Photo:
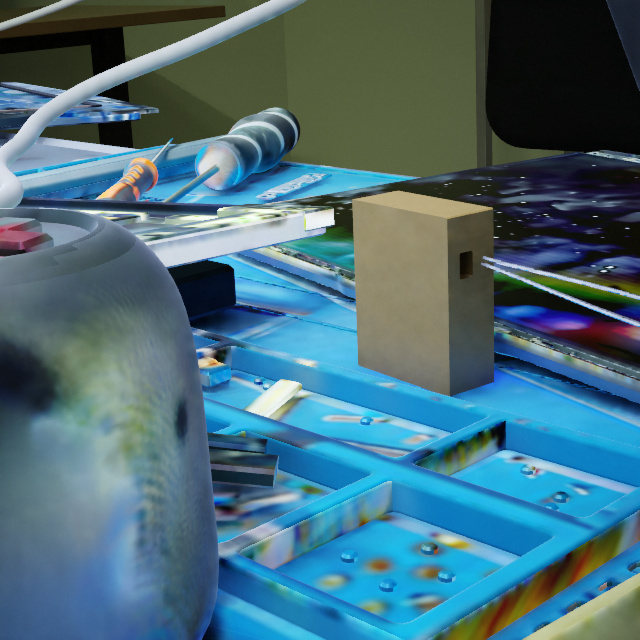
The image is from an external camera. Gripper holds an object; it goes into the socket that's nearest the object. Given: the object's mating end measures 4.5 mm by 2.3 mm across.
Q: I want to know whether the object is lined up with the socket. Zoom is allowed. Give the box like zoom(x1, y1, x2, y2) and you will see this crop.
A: zoom(440, 170, 600, 330)
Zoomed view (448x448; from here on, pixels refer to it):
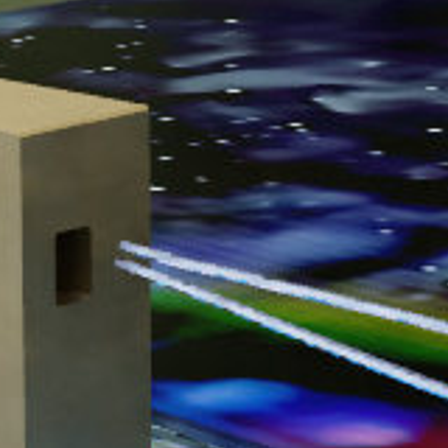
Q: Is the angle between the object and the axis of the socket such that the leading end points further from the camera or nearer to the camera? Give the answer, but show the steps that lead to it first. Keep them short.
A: Leading end at (119, 254)
30 mm back along its center line: (416, 348)
If it were straight, that would be at (395, 316)
The difference has a component of 31.5 px further from the camera
At about 8.31 px/mm, that's 31.5 / 8.31 = 3.8 mm
Its rear end leans asin(3.8 / 30) = 7° that way, so its leading end points nearer to the camera
Answer: Nearer
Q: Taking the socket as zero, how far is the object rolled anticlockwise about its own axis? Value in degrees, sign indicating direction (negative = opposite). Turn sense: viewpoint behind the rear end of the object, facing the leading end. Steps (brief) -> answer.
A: Across its leading end, its midline runs from (115, 268) to (123, 240)
Matched to the socket, that would run from (118, 268) to (120, 240)
So it's rolled about 21° clockwise
Answer: -21
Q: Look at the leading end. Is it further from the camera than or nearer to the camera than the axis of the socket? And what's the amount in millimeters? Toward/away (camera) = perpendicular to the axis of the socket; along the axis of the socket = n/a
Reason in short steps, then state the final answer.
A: Leading end at (119, 254), socket at (73, 266)
Gap along the axis ≈ 3.6 mm
Pushed straight in, it lands at (88, 247)
Its miss has a component of 10.7 px further from the camera
Scale that way ≈ 8.35 px/mm
Offset = 10.7 / 8.35 = 1.3 mm
Answer: Further, 1.3 mm
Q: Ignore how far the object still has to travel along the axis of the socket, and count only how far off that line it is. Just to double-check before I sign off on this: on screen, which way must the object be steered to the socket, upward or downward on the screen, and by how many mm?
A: Downward, 1.8 mm
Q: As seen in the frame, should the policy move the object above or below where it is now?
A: Below
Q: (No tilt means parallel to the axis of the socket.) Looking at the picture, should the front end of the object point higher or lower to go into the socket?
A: lower
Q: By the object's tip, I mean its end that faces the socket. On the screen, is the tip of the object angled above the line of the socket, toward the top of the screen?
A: Yes
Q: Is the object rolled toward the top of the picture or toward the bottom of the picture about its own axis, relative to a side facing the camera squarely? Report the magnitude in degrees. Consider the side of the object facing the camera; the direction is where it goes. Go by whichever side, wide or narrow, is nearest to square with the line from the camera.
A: Down, 1 deg
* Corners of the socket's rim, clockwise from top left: (54, 233), (91, 224), (91, 298), (55, 307)
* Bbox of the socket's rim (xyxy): [54, 224, 91, 307]
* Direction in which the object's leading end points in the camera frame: [-0.69, -0.28, 0.67]
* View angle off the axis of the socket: 46 deg
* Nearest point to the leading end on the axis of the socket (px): (103, 273)
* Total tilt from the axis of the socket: 8 deg
